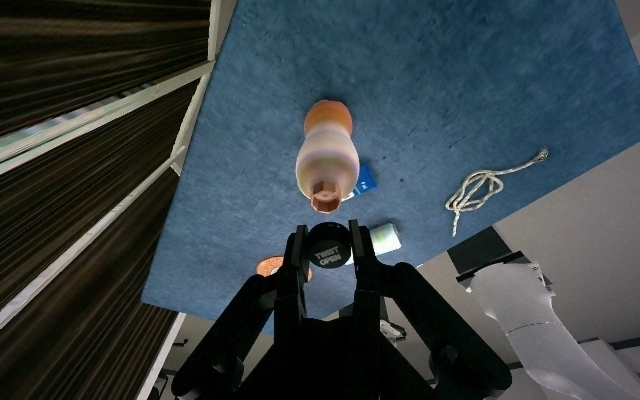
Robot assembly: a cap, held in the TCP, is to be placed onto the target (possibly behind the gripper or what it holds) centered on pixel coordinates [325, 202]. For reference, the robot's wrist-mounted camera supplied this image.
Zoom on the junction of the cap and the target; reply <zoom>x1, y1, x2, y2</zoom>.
<zoom>260, 180, 370, 290</zoom>
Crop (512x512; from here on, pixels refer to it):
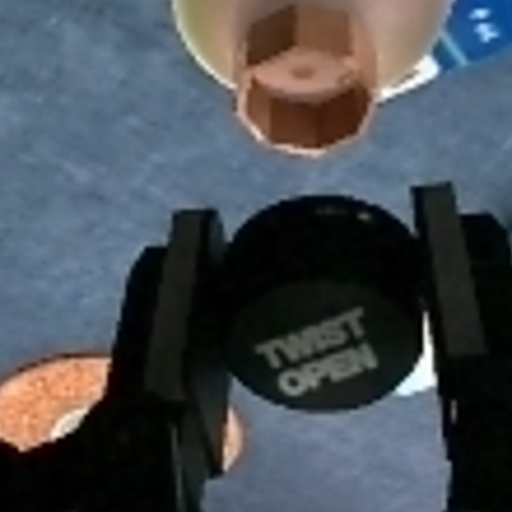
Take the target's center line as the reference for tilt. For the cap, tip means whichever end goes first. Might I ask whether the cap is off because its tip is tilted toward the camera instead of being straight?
No
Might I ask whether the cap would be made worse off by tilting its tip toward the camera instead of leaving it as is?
No
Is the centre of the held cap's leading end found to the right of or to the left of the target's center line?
Right
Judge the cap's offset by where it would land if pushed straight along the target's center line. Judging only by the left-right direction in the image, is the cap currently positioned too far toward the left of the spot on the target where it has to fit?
No
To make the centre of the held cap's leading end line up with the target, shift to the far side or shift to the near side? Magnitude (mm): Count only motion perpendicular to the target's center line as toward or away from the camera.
5.8 mm to the near side
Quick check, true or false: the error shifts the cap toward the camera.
False
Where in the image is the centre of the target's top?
(306, 104)
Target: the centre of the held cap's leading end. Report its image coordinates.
(323, 270)
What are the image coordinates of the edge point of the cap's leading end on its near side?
(323, 193)
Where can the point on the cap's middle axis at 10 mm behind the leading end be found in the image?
(323, 316)
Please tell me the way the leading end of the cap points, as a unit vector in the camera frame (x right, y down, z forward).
[0.03, -0.56, 0.82]
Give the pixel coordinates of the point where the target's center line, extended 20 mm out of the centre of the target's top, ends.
(307, 180)
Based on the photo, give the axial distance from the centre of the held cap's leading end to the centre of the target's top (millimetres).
35.1
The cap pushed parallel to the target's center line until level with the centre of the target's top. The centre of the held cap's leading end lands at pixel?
(320, 127)
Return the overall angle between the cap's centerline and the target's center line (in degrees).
6
